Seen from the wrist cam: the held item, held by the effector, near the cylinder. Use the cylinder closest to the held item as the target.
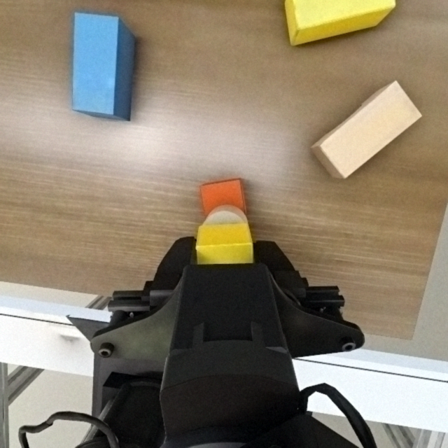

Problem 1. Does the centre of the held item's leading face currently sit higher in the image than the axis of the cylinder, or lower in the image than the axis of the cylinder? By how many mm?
lower, 6.3 mm

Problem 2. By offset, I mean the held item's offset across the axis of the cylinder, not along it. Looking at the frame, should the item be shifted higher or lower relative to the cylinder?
Higher

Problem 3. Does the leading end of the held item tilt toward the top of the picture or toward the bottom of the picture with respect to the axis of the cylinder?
up

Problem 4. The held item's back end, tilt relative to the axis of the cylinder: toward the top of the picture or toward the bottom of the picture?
down

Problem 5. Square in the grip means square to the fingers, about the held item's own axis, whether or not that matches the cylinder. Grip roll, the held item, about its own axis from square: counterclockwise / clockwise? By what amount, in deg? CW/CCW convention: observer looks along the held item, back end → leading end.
counterclockwise, 2 degrees

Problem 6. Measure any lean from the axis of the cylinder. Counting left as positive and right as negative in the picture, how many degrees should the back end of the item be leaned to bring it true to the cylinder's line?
4°

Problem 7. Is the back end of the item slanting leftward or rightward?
It slants rightward.

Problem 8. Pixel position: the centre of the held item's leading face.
[224, 246]

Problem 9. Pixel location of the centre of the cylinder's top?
[224, 234]

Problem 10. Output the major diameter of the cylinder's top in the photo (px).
48 px

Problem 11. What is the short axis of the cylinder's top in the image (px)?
47 px

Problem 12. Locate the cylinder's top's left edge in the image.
[200, 234]

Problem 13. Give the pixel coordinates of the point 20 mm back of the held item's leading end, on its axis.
[225, 261]

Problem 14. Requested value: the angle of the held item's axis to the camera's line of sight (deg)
25 degrees

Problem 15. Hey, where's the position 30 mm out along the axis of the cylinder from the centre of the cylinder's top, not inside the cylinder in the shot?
[220, 247]

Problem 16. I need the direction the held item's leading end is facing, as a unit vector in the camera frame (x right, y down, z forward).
[-0.01, -0.35, 0.94]

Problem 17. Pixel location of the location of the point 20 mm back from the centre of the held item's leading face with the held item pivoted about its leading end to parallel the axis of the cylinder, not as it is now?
[222, 255]

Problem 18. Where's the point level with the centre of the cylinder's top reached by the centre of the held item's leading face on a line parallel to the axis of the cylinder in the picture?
[225, 244]
